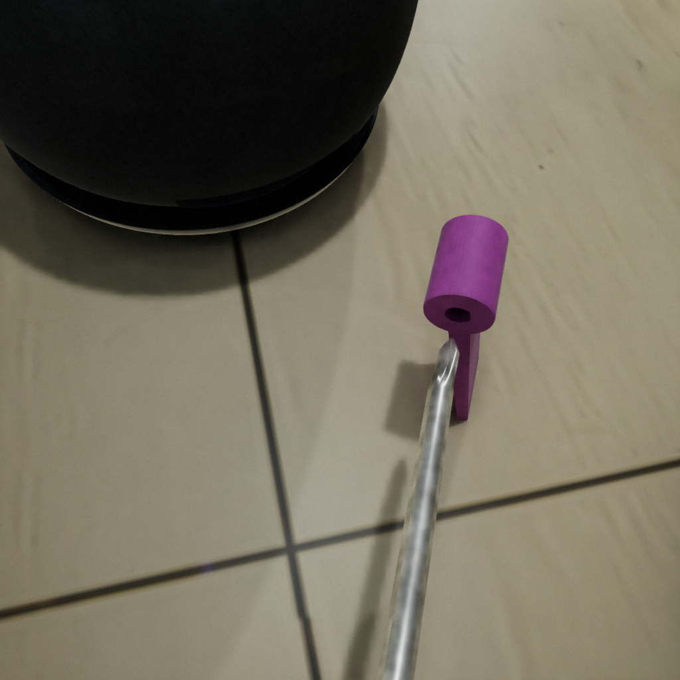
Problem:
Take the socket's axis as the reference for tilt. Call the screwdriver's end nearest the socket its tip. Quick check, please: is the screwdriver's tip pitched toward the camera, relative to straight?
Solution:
No
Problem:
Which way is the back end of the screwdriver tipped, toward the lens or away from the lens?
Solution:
Toward the lens
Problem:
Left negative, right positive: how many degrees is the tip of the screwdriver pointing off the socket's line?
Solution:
-2°
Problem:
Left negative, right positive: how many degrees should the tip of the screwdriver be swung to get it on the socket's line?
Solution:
2°
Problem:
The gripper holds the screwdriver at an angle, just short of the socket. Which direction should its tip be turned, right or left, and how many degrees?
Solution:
Right, 2 degrees
